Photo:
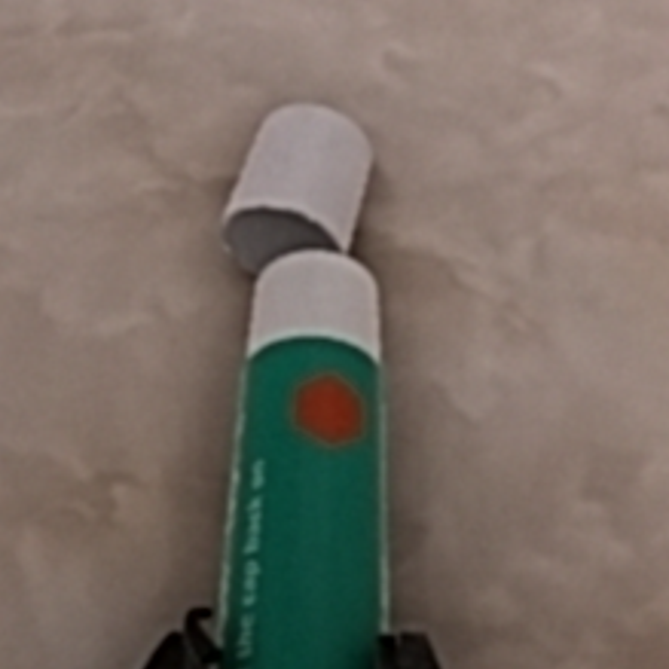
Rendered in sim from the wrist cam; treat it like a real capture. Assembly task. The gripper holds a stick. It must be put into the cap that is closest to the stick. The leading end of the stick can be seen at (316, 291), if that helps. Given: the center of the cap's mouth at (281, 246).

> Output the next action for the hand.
Swing the stick's back end 10 degrees to the left and 9 degrees away from the viewer, pivoting on its leading end. Move the stick 7.1 mm to the left and 0.6 mm toward the viewer. Then push it straight in.
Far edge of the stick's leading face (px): (305, 328)
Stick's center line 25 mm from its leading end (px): (310, 434)
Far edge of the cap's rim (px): (272, 279)
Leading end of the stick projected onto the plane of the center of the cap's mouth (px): (325, 263)
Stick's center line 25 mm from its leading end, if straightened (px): (271, 440)
